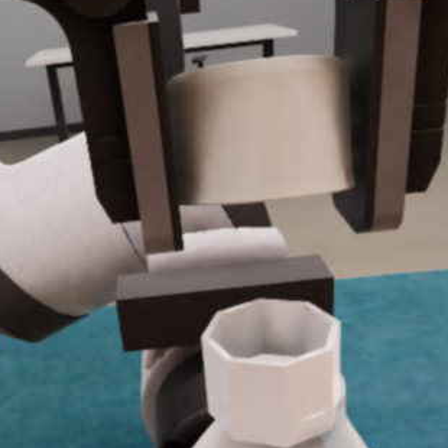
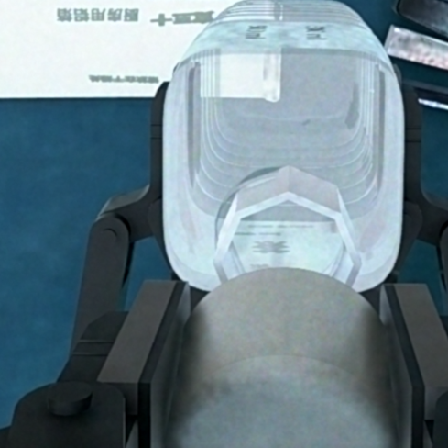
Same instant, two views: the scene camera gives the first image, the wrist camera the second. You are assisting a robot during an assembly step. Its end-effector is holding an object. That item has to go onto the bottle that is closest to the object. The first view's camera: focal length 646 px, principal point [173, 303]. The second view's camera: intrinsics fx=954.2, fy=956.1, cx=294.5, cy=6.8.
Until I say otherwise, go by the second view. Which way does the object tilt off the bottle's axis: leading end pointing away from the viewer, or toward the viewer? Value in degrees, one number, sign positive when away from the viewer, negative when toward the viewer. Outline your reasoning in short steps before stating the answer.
If it were straight, the object would be seen about 26° from end-on
It's seen about 39° from end-on
Its back end leans 39 - 26 = 13° away from the viewer, so its leading end points toward the viewer
Answer: -13

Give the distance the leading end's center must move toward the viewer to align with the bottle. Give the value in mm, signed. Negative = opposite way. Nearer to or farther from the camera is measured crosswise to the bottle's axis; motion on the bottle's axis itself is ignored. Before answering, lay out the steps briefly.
The second view: leading end at [284, 357], bottle at [287, 264]
The first view: leading end at [261, 194], bottle at [270, 328]
Let g be the gap along the axis, d the offset away from the second view's camera, and s the offset to the right in the second view
s ≈ -0.1 mm
In the second view it looks 13.6 mm out along the axis: 0.36 g + 0.93 d = 13.6
In the first view it looks 24.2 mm out along the axis: 0.87 g + 0.49 d - 0.07 s = 24.2
Solving: g = 25.0 mm, d = 4.9 mm
Answer: 4.9

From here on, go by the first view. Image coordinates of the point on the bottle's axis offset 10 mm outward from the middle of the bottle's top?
[268, 281]

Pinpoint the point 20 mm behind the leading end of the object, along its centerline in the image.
[253, 77]

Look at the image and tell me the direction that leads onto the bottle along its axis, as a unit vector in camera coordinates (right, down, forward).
[0.10, 0.89, 0.45]

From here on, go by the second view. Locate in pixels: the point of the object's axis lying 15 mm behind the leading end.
[282, 430]

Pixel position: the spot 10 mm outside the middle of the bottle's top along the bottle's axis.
[286, 286]

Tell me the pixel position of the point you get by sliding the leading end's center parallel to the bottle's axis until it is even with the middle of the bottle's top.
[286, 291]

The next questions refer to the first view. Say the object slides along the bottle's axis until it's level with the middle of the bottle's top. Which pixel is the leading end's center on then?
[267, 316]

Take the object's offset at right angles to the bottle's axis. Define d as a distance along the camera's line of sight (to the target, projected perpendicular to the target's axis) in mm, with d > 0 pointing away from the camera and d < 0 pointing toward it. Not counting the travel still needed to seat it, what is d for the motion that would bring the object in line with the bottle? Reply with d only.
-5.0

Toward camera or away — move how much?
5.0 mm toward the camera.

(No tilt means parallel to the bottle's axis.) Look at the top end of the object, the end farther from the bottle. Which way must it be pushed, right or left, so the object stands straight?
Right

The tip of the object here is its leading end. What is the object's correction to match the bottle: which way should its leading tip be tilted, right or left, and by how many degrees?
Left, 2 degrees
